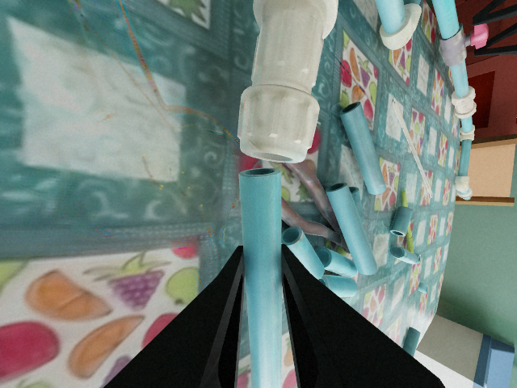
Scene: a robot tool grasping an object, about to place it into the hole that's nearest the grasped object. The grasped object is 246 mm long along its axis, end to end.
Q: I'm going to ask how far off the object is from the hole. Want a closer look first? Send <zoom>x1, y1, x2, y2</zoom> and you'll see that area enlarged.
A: <zoom>150, 100, 410, 360</zoom>
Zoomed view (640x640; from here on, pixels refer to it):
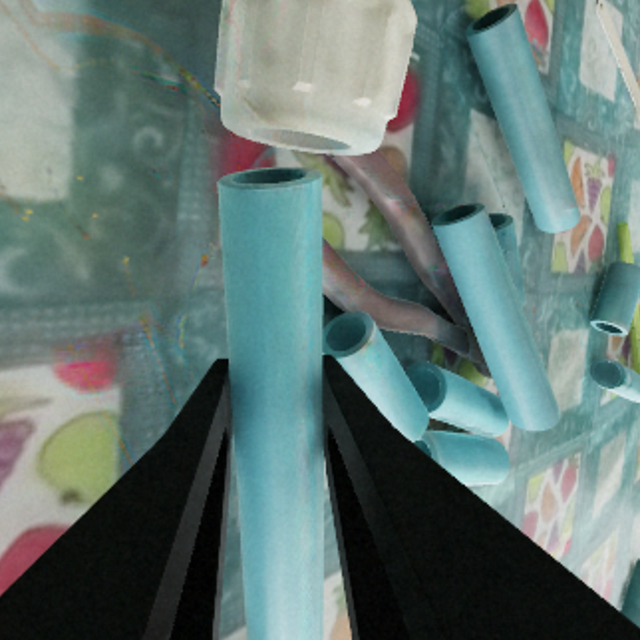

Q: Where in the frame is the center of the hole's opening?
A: x=299, y=140

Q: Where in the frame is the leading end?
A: x=269, y=173

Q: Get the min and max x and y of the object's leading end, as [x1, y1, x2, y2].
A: [217, 165, 322, 182]

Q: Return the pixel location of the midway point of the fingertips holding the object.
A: x=274, y=376

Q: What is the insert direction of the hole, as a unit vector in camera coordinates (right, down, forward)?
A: [0.16, -0.99, -0.05]

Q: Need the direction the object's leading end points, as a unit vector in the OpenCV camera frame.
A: [-0.03, -0.96, -0.28]

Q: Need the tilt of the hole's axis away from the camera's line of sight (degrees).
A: 81

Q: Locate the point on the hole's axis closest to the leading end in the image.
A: x=292, y=179

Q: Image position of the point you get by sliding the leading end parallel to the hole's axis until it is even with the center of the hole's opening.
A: x=276, y=129

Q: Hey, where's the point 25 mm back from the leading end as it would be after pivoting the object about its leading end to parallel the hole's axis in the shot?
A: x=249, y=295

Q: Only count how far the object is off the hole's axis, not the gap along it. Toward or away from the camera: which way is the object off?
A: Toward the camera

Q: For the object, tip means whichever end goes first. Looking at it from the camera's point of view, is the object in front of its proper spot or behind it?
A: front

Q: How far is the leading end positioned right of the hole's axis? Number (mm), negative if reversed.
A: -5.0

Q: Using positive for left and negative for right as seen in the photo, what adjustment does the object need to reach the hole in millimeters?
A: -5.0 mm

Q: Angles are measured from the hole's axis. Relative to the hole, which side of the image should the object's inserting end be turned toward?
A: Right

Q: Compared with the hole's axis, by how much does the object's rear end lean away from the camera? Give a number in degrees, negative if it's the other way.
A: 13

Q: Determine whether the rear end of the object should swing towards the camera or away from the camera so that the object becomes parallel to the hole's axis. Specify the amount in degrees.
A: 13 degrees towards
